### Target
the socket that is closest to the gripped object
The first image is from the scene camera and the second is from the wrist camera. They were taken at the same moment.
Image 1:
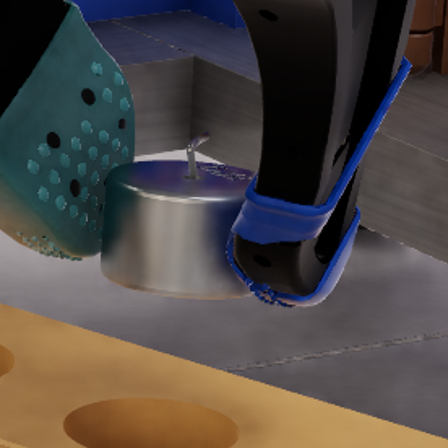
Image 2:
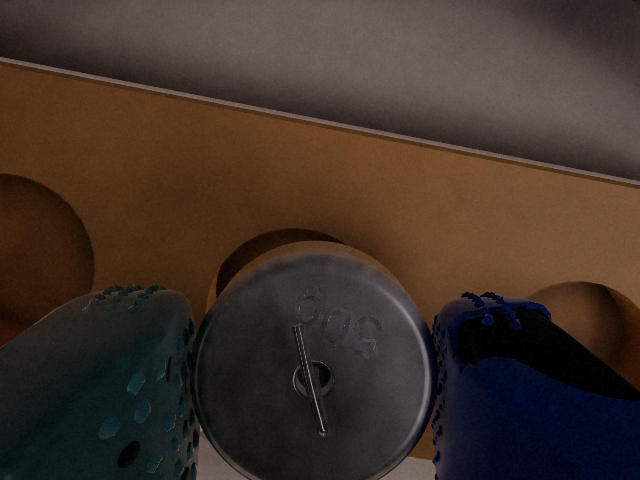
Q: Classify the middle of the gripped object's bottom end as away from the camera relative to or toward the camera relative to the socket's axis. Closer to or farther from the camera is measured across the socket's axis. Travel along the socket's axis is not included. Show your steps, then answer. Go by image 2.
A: Image 2: leading end at (314, 344), socket at (294, 314)
Image 1: leading end at (185, 279), socket at (151, 428)
Let g be the gap along the axis, d the offset away from image 2's camera, and s the offset to the right in image 2
s ≈ 2.7 mm
In image 2 it looks 3.3 mm out along the axis: 0.28 g + 0.96 d - 0.04 s = 3.3
In image 1 it looks 21.5 mm out along the axis: 0.94 g - 0.31 d - 0.16 s = 21.5
Solving: g = 22.4 mm, d = -3.0 mm
=> Toward
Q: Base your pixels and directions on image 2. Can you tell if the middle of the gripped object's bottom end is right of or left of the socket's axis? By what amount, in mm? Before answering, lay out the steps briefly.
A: Leading end at (314, 344), socket at (294, 314)
Gap along the axis ≈ 22.4 mm
Pushed straight in, it lands at (312, 295)
Its miss has a component of 18.4 px right
Scale that way ≈ 6.83 px/mm
Offset = 18.4 / 6.83 = 2.7 mm
=> 2.7 mm right
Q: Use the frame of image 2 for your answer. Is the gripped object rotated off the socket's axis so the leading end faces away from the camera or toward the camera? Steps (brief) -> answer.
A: If it were straight, the gripped object would be seen about 18° from end-on
It's seen about 13° from end-on
Its rear end leans 18 - 13 = 5° toward the camera, so its leading end points away from the camera
=> Away
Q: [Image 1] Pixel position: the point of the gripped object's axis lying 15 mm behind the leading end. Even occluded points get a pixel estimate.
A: (193, 176)
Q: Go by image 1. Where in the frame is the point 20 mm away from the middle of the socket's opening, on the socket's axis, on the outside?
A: (158, 297)
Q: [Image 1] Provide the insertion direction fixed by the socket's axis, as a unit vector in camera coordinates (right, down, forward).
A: [-0.05, 0.93, 0.36]
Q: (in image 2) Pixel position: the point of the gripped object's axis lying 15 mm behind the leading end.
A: (313, 380)
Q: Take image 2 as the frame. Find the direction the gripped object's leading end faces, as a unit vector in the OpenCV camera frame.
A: [0.00, -0.10, 1.00]
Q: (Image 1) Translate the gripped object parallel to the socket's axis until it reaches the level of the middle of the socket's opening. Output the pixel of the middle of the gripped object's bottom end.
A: (177, 426)
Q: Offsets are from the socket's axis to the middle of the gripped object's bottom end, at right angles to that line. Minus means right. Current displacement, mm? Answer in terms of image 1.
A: -3.7 mm
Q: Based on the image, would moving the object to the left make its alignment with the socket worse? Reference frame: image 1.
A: No
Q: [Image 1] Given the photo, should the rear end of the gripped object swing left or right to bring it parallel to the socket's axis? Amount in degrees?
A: 1° left
